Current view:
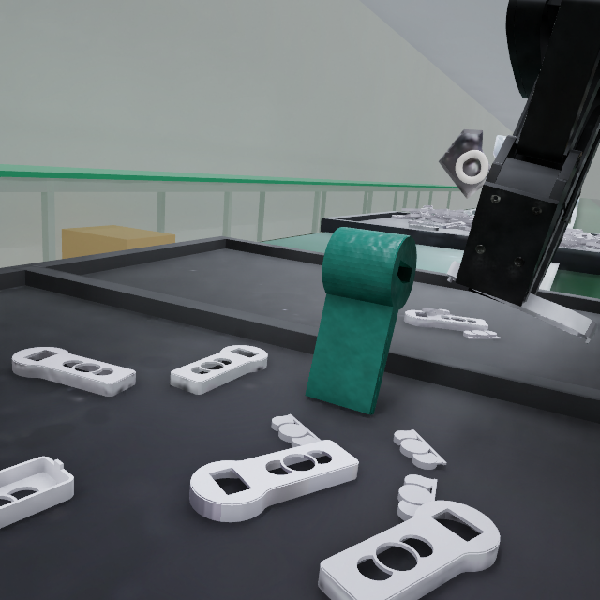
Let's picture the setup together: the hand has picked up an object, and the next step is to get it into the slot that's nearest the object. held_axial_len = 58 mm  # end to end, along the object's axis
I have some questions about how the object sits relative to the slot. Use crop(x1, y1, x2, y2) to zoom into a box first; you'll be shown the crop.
crop(310, 110, 600, 400)
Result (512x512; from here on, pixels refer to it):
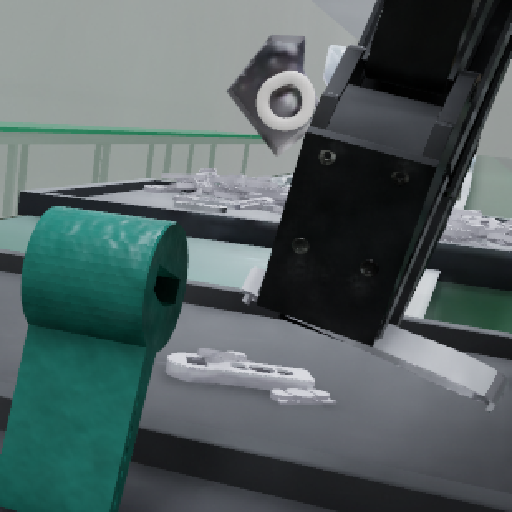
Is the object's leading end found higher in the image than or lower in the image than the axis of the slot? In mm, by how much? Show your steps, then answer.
Leading end at (250, 286), slot at (166, 288)
Gap along the axis ≈ 20.7 mm
Pushed straight in, it lands at (166, 273)
Its miss has a component of 15.0 px up in the image
Scale that way ≈ 4.04 px/mm
Offset = 15.0 / 4.04 = 3.7 mm
=> higher, 3.7 mm
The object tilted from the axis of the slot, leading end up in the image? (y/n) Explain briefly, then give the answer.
Leading end at (250, 286)
50 mm back along its center line: (463, 380)
If it were straight, that would be at (483, 323)
The difference has a component of 59.0 px down in the image
At about 4.67 px/mm, that's 59.0 / 4.67 = 12.6 mm
Its back end leans asin(12.6 / 50) = 15° that way, so its leading end points up in the image
=> yes
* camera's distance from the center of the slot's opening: 25.0 cm
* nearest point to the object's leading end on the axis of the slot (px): (249, 302)
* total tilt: 15°
